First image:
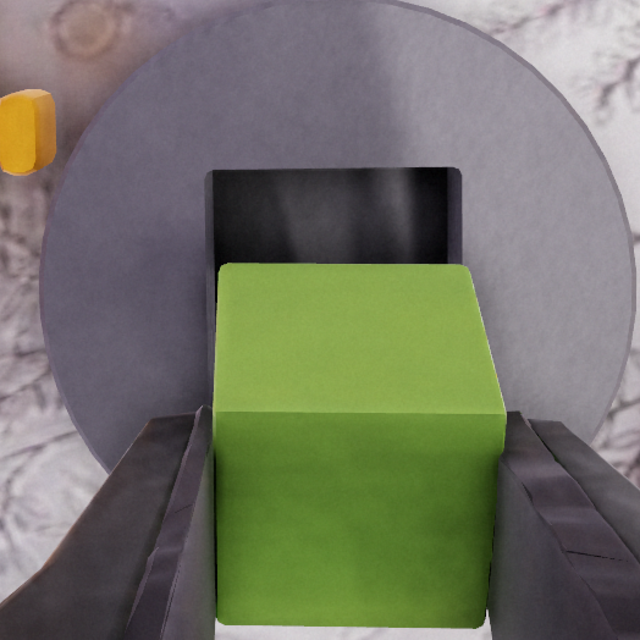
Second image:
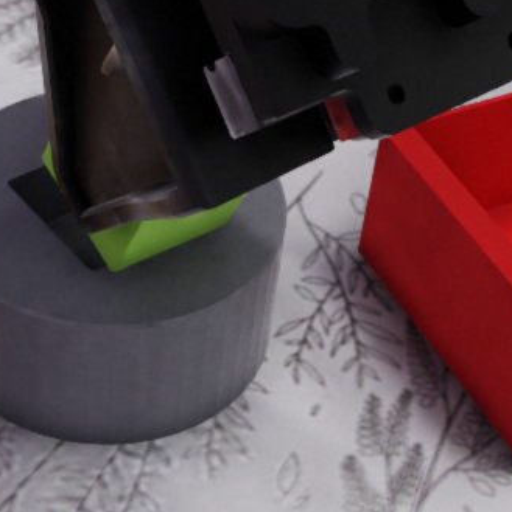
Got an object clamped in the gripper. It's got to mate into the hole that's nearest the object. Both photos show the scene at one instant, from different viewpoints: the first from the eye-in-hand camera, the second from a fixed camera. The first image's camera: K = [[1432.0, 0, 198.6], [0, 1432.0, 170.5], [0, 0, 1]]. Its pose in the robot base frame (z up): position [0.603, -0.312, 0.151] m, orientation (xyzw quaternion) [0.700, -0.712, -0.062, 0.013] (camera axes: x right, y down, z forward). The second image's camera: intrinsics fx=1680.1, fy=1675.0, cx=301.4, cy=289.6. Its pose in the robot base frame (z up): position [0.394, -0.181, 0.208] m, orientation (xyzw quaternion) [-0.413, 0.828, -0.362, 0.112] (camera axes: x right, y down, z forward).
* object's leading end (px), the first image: [339, 363]
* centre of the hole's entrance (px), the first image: [333, 295]
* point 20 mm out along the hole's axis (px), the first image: [338, 335]
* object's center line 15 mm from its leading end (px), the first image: [348, 455]
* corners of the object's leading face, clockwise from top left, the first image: [218, 259], [469, 260], [452, 460], [220, 458]
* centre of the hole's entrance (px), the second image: [111, 197]
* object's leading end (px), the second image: [134, 192]
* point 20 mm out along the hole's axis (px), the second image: [115, 113]
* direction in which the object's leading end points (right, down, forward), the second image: [-0.35, 0.43, 0.83]
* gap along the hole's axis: 5.8 mm
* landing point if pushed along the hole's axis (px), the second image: [132, 216]
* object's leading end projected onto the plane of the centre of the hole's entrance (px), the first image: [338, 350]
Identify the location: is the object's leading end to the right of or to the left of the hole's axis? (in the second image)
right
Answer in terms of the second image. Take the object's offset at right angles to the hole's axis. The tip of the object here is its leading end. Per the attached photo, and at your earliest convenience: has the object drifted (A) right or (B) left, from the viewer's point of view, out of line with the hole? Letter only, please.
A
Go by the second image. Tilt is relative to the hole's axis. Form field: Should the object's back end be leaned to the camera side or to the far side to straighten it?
The back end should be leaned 16.4° to the far side.
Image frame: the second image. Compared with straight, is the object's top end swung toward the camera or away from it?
The top end is swung toward the camera.
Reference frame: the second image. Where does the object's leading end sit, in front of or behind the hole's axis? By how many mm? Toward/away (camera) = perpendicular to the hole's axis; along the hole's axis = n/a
4.6 mm in front
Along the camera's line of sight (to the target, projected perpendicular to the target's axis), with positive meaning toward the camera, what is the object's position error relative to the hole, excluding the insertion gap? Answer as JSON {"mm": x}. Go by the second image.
{"mm": 4.6}
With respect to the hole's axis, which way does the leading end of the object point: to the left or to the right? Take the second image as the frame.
left
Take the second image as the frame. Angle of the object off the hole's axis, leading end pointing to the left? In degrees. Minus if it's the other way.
13.8
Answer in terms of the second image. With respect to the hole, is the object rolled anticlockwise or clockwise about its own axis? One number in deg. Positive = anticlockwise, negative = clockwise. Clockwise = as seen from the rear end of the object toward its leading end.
-1.5
